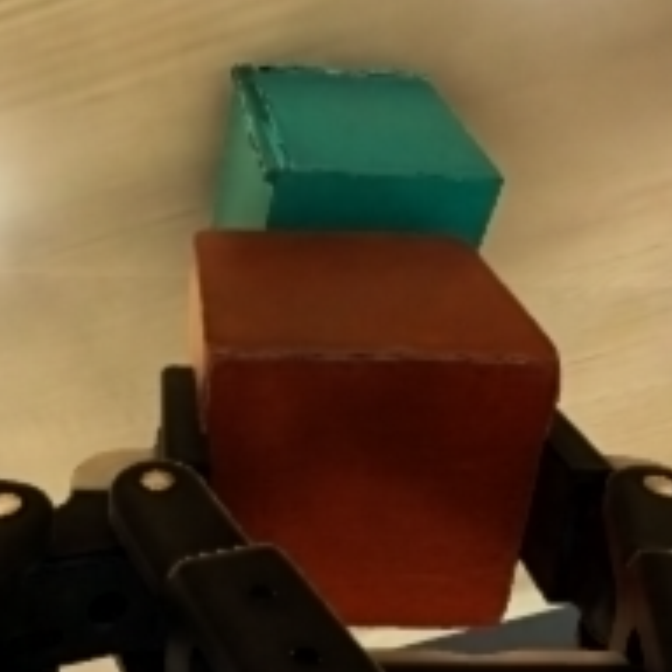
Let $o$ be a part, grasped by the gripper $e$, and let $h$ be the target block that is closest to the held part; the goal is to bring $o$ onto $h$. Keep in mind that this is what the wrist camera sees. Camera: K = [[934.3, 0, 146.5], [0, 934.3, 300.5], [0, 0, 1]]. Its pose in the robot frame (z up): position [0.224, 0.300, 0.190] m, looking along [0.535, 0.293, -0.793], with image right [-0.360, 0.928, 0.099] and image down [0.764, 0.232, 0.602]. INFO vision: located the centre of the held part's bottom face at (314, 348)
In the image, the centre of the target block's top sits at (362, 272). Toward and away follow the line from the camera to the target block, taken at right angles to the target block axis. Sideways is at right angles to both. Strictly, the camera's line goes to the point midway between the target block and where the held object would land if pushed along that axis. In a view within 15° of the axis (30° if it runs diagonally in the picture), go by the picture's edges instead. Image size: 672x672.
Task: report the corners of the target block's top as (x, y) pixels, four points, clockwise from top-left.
(270, 168), (508, 177), (441, 359), (233, 357)
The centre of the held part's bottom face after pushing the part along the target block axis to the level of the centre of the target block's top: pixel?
(305, 322)
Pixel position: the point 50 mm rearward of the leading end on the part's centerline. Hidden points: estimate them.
(368, 503)
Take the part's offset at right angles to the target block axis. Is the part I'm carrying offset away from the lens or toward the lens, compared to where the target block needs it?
It's offset away from the lens.
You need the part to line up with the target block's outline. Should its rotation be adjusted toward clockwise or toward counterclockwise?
It should be adjusted toward clockwise.
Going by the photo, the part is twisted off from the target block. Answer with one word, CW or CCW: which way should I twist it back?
CW
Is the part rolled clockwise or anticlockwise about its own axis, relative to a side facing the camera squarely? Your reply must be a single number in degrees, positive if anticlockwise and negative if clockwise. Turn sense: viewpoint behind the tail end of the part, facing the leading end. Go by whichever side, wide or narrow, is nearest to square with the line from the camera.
-22
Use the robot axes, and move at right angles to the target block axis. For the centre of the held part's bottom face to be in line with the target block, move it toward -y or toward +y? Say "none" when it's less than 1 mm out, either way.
+y
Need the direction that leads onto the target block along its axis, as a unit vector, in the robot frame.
[0.00, 0.00, -1.00]
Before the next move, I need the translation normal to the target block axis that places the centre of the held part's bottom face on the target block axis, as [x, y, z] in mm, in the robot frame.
[-14.8, 5.4, 0.0]
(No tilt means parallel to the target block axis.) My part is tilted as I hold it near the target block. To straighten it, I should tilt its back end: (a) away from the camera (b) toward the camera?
a
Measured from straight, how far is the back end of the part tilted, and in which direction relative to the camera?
14°, toward the camera
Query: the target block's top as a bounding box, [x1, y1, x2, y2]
[233, 168, 508, 359]
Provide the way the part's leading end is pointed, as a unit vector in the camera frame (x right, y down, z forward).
[0.00, -0.42, 0.91]
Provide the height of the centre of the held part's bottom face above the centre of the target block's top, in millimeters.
8.1 mm
